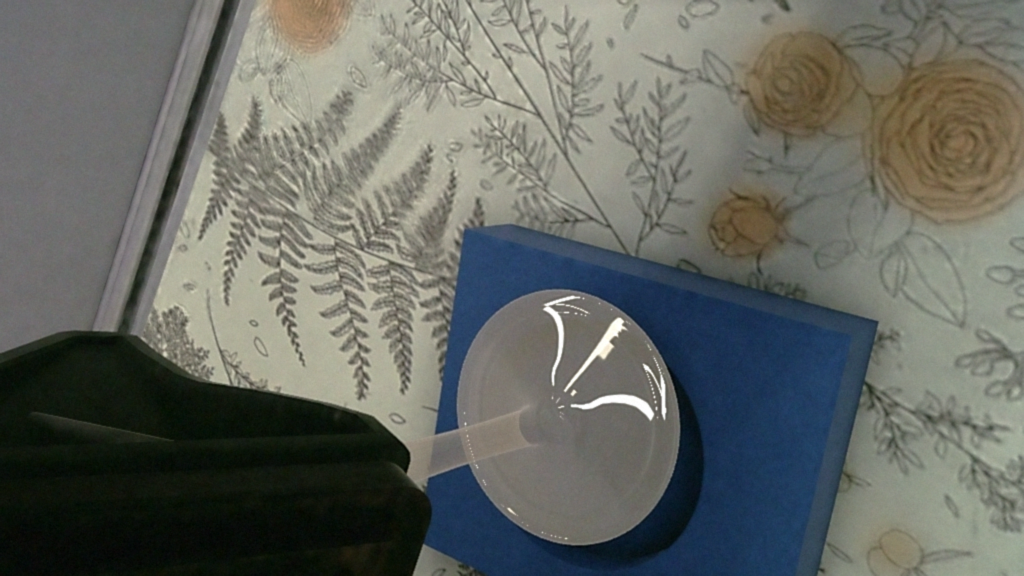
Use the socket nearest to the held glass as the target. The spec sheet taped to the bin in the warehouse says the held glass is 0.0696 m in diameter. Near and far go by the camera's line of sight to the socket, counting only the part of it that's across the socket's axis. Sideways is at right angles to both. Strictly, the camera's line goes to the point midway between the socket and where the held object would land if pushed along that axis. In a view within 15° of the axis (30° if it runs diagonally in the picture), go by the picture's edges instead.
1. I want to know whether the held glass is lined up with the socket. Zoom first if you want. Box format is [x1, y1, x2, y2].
[400, 116, 860, 576]
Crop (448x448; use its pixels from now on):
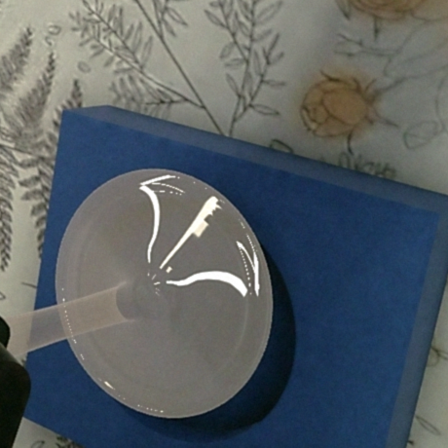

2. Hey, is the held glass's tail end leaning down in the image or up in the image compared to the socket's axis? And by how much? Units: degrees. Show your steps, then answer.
Leading end at (159, 292)
50 mm back along its center line: (54, 323)
If it were straight, that would be at (55, 336)
The difference has a component of 11.9 px up in the image
At about 4.19 px/mm, that's 11.9 / 4.19 = 2.8 mm
Its tail end leans asin(2.8 / 50) = 3° that way, so its leading end points down in the image
Answer: 3 degrees up
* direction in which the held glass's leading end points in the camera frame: [0.55, -0.05, 0.83]
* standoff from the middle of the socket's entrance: 3.5 mm
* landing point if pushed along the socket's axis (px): (166, 289)
